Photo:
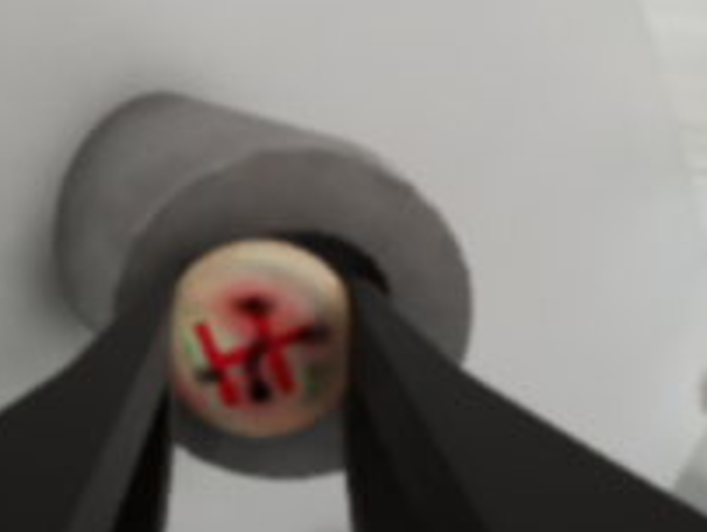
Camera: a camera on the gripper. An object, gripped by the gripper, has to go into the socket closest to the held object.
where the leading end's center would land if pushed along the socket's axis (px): [258, 317]
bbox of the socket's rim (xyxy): [189, 229, 397, 418]
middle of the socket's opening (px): [294, 328]
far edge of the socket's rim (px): [306, 418]
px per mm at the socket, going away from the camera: 6.1

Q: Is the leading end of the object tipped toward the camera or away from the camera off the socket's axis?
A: away
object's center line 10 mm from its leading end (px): [259, 349]

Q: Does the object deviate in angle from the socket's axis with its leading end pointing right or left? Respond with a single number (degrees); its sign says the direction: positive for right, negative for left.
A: 1
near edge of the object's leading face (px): [246, 238]
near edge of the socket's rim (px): [281, 230]

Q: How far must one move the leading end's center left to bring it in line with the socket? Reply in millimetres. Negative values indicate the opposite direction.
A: -5.0

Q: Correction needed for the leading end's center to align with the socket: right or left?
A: right
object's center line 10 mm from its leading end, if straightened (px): [261, 356]

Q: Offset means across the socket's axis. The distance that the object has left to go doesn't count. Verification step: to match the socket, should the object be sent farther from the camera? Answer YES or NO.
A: YES

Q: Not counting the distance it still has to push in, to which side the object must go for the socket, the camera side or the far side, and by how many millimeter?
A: To the far side, 2.7 mm.
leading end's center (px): [259, 327]
